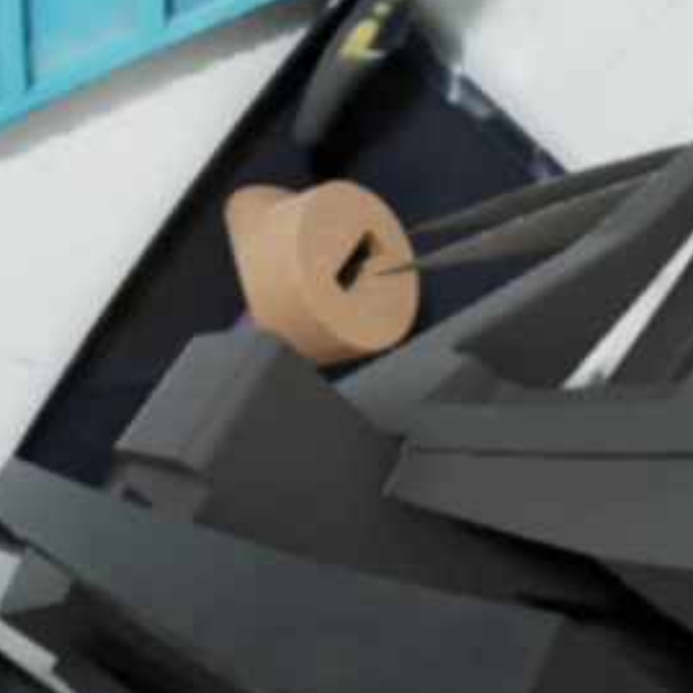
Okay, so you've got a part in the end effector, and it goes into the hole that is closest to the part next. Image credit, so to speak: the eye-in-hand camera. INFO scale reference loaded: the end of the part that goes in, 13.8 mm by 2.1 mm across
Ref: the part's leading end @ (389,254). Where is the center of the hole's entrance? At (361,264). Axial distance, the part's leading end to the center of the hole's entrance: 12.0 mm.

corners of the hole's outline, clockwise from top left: (368,228), (386,251), (353,302), (333,278)
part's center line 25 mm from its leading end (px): (473,232)
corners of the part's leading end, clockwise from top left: (402,232), (404,234), (375,277), (373,274)
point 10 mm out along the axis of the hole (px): (393,253)
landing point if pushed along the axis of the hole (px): (350,267)
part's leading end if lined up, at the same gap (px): (399,250)

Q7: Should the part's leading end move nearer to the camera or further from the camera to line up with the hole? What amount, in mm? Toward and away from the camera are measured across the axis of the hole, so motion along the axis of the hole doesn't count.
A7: 3.8 mm further

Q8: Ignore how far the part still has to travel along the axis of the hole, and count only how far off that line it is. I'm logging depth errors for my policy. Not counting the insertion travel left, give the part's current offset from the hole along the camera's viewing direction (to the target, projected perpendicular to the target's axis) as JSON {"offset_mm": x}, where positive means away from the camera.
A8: {"offset_mm": -3.8}

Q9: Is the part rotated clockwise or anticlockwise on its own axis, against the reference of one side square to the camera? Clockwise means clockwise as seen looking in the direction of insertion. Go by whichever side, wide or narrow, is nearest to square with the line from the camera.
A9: anticlockwise

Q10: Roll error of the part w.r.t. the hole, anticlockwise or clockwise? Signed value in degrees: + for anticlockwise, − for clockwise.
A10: 3

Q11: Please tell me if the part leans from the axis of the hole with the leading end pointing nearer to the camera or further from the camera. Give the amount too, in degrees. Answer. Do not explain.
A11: 8° further

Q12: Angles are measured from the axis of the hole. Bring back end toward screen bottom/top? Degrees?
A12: Toward screen top, 4°

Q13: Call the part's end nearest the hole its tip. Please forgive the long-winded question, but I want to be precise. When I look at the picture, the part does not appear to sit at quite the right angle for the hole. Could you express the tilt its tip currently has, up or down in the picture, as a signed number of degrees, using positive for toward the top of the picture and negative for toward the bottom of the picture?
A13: +4°
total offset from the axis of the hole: 3.8 mm
